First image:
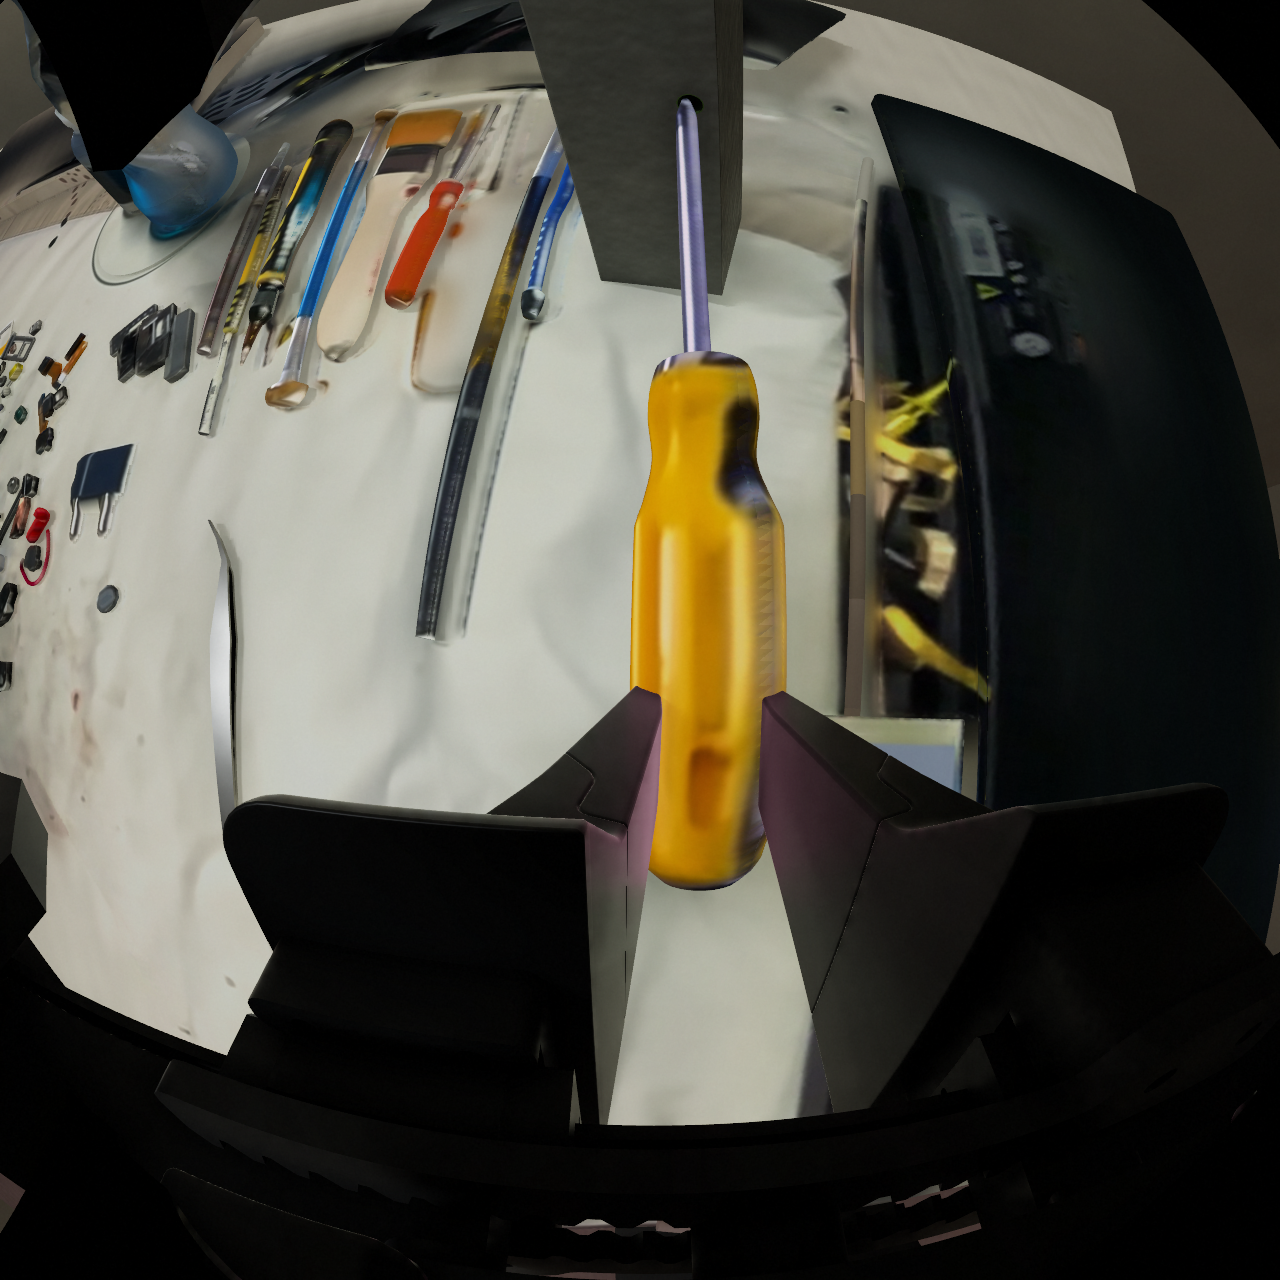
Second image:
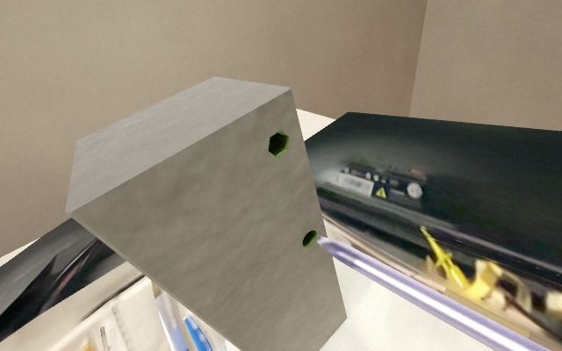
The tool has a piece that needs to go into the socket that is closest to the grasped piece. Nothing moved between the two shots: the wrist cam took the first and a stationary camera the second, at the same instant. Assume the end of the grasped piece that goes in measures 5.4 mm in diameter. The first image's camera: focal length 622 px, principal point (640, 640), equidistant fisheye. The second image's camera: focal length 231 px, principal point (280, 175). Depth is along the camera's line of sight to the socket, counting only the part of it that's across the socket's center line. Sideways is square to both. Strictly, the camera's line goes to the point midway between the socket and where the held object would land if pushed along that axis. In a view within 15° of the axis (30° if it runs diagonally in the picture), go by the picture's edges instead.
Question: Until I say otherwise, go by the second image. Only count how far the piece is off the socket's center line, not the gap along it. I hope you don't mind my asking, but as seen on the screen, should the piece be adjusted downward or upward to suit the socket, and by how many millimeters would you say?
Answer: Downward, 2 mm
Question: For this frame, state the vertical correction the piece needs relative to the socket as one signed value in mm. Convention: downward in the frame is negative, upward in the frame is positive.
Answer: -2 mm
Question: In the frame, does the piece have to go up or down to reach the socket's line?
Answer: It has to go down in the frame.
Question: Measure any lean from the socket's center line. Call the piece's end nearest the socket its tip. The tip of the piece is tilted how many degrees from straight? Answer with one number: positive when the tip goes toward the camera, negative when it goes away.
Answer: +11°
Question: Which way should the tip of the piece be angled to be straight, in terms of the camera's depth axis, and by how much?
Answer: Away from the camera, 11°
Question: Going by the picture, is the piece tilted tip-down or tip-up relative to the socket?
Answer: tip-down
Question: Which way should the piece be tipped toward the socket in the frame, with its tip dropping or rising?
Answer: rising
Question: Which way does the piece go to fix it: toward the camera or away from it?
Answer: Away from the camera, 4 mm.
